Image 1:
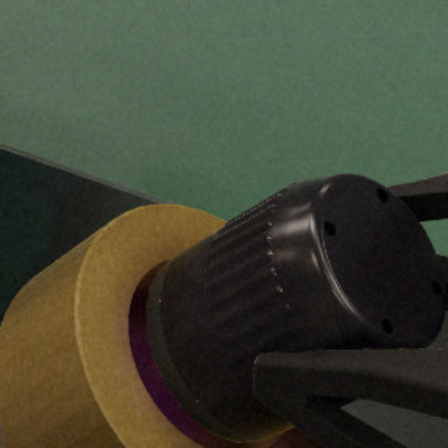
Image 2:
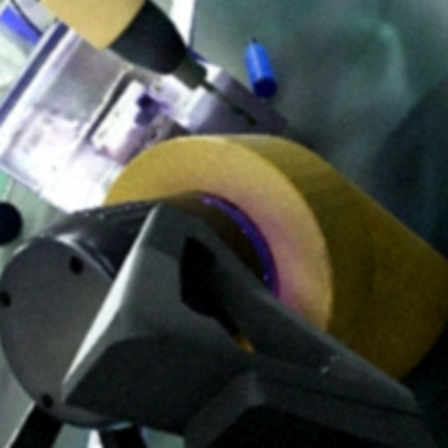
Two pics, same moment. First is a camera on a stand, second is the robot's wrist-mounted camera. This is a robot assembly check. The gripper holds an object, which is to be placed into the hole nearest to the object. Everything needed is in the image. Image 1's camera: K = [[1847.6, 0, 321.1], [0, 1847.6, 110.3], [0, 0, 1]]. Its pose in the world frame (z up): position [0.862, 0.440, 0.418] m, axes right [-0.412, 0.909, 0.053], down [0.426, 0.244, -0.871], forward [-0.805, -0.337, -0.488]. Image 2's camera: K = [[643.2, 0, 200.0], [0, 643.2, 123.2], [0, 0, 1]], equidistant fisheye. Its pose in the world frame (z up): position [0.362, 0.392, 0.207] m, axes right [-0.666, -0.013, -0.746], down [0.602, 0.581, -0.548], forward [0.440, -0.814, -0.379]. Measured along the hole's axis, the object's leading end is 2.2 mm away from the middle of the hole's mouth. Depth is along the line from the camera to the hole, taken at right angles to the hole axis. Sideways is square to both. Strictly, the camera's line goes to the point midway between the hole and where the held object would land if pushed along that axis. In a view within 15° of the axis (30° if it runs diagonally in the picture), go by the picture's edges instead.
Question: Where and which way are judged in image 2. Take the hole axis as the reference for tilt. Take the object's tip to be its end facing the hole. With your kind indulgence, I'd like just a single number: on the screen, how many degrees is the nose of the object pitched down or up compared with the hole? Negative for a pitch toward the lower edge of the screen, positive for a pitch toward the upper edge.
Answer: +2.6°
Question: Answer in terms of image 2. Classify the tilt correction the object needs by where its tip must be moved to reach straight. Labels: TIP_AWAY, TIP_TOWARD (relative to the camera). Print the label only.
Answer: TIP_TOWARD
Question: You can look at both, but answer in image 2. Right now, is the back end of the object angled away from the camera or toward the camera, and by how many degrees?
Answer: Toward the camera, 2.1 degrees
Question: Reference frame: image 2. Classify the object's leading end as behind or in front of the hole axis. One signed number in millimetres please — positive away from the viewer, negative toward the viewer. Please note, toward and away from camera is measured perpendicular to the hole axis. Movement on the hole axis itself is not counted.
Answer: -1.2
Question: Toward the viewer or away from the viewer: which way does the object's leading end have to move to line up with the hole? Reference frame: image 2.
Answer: away
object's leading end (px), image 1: [220, 348]
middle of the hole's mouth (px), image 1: [213, 354]
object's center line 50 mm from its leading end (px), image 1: [346, 279]
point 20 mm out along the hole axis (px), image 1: [259, 326]
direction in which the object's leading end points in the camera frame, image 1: [-0.71, 0.44, 0.56]
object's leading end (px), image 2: [195, 279]
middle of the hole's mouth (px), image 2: [196, 281]
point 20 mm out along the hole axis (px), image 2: [160, 294]
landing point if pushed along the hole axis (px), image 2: [199, 278]
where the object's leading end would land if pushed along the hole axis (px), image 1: [215, 351]
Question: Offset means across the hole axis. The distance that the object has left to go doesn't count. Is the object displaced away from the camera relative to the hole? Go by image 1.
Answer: Yes
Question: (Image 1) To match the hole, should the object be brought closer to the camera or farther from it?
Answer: Closer
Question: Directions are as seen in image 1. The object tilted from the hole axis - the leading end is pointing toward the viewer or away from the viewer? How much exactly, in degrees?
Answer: toward, 2.1 degrees
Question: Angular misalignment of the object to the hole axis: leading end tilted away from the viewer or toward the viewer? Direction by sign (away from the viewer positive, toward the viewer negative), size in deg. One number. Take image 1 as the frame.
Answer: -2.1
